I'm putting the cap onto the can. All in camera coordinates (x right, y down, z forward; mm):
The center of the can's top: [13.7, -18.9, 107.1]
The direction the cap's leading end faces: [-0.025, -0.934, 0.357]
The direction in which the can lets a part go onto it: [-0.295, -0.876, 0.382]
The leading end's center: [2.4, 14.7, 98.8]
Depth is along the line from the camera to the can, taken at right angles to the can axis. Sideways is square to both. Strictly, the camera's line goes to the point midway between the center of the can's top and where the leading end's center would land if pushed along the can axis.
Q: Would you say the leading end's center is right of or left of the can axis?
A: left

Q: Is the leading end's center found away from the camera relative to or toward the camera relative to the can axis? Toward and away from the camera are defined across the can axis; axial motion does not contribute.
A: away

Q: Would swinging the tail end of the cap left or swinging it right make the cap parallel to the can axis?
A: right
